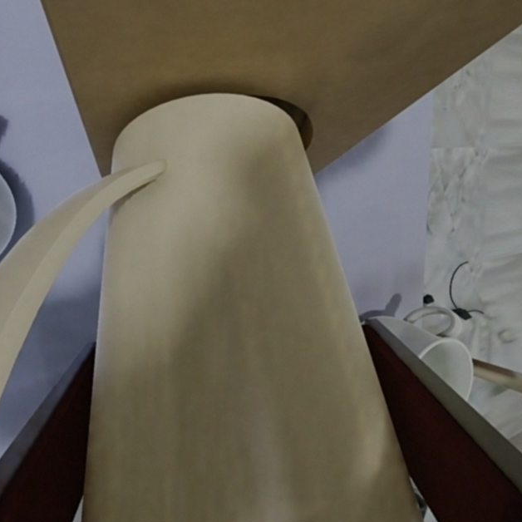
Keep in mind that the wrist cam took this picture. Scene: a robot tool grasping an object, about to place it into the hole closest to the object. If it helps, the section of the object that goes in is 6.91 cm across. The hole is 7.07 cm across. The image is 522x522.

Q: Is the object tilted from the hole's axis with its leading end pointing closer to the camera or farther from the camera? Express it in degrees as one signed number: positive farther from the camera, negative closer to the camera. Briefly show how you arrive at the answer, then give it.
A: If it were straight, the object would be seen about 62° from end-on
It's seen about 59° from end-on
Its back end leans 62 - 59 = 3° closer to the camera, so its leading end points farther from the camera
So: 3

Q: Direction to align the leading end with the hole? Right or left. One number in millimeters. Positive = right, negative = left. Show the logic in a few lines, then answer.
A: Leading end at [206, 162], hole at [224, 157]
Gap along the axis ≈ 5.9 mm
Pushed straight in, it lands at [205, 148]
Its miss has a component of 18.3 px left
Scale that way ≈ 2.46 px/mm
Offset = 18.3 / 2.46 = 7.4 mm
So: 7.4

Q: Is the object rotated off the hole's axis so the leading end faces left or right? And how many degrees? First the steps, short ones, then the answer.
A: Leading end at [206, 162]
50 mm back along its center line: [221, 295]
If it were straight, that would be at [223, 295]
The difference has a component of 1.5 px left
At about 3.0 px/mm, that's 1.5 / 3.0 = 0.5 mm
Its back end leans asin(0.5 / 50) = 1° that way, so its leading end points right
So: 1 degree right

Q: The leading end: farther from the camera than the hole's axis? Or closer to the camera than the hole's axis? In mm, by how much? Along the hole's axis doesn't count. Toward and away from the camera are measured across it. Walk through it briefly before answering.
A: Leading end at [206, 162], hole at [224, 157]
Gap along the axis ≈ 5.9 mm
Pushed straight in, it lands at [205, 148]
Its miss has a component of 12.1 px closer to the camera
Scale that way ≈ 1.27 px/mm
Offset = 12.1 / 1.27 = 9.5 mm
So: 9.5 mm closer

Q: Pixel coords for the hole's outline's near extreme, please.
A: [220, 97]

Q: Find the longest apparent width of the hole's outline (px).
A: 176

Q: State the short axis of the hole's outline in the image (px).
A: 91

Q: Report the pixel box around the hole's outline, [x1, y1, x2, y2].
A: [138, 95, 313, 190]

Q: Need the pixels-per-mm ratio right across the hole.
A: 2.4

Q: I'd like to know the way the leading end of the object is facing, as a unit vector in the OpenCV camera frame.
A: [-0.10, -0.95, 0.29]

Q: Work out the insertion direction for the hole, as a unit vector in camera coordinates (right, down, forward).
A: [-0.11, -0.96, 0.25]

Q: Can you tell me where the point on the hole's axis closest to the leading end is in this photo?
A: [226, 170]
